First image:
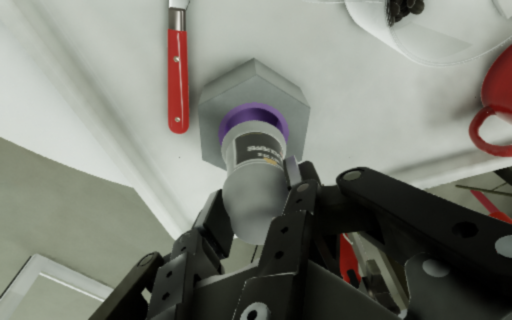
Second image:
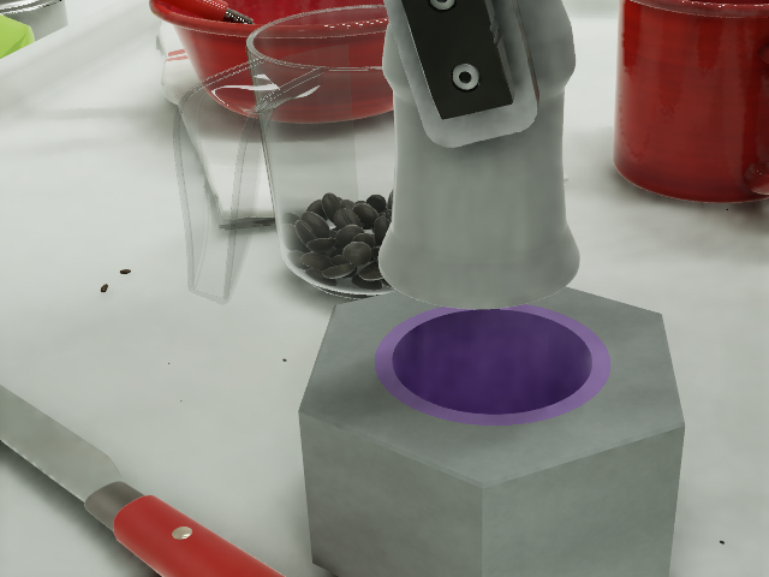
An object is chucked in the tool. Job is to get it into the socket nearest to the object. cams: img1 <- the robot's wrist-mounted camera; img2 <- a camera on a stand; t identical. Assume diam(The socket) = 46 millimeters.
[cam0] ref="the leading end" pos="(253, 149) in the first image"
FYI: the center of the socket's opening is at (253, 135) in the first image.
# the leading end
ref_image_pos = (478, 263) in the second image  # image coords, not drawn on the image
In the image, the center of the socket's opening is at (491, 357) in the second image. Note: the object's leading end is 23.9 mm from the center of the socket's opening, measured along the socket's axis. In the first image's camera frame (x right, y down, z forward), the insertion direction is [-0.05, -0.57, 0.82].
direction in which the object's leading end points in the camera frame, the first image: [-0.05, -0.56, 0.82]
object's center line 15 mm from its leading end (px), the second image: (478, 201)
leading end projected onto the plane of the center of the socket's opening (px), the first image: (252, 132)
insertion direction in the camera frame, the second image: [0.04, 0.88, 0.47]
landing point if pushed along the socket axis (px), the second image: (478, 355)
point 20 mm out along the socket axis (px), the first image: (254, 149)
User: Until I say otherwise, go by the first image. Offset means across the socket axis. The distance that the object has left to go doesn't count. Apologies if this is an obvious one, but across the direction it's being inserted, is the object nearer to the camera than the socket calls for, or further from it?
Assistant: nearer
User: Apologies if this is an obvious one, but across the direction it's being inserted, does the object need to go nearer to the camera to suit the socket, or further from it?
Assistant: further
